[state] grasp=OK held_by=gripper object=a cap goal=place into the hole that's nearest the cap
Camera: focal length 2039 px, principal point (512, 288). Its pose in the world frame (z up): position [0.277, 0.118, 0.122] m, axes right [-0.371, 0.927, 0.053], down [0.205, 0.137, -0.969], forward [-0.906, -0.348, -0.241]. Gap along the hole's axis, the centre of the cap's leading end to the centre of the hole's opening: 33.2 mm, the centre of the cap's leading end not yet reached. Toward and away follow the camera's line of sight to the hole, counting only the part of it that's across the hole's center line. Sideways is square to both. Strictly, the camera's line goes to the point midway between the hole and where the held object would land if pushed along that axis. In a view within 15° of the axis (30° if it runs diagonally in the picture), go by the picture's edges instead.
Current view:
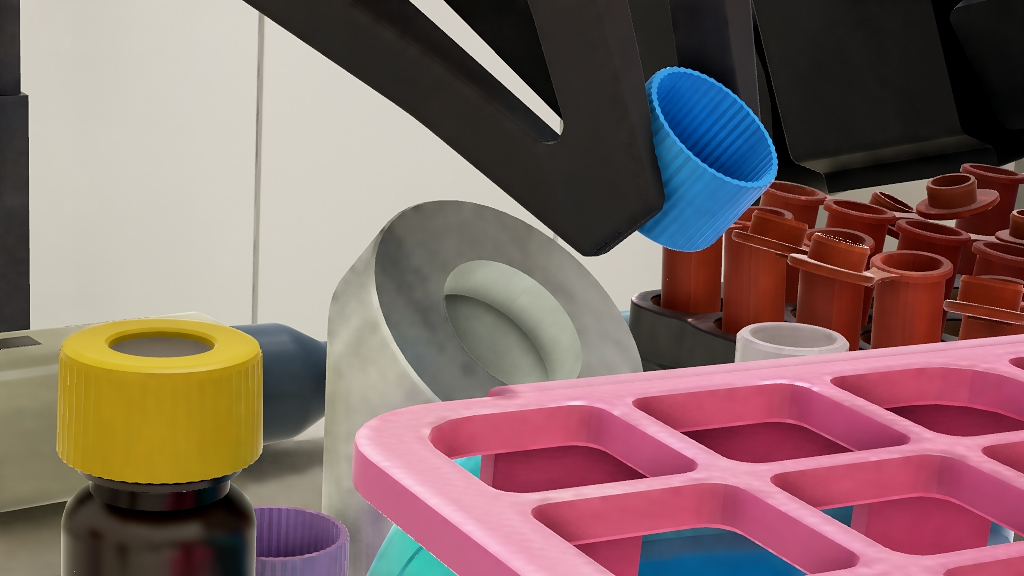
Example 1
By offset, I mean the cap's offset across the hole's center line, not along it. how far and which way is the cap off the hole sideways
2 mm right
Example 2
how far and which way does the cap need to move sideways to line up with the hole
2 mm left
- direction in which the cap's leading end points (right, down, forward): [-0.54, 0.60, 0.59]
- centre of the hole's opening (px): (513, 325)
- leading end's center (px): (652, 193)
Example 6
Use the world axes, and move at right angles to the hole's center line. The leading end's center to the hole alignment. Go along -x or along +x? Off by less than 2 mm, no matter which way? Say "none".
none
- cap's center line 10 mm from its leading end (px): (696, 146)
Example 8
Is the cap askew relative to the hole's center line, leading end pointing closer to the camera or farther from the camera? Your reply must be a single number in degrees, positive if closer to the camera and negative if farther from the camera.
1
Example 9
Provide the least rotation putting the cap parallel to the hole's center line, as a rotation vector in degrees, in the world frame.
[0, 1, -1]
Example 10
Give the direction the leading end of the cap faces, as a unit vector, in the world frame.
[-0.21, -0.63, -0.75]
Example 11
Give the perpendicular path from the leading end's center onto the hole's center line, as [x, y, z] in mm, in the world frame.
[-0.3, -1.3, 1.2]
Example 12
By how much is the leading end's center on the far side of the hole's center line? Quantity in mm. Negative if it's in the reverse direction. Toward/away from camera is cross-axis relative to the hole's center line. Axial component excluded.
-1
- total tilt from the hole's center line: 1°
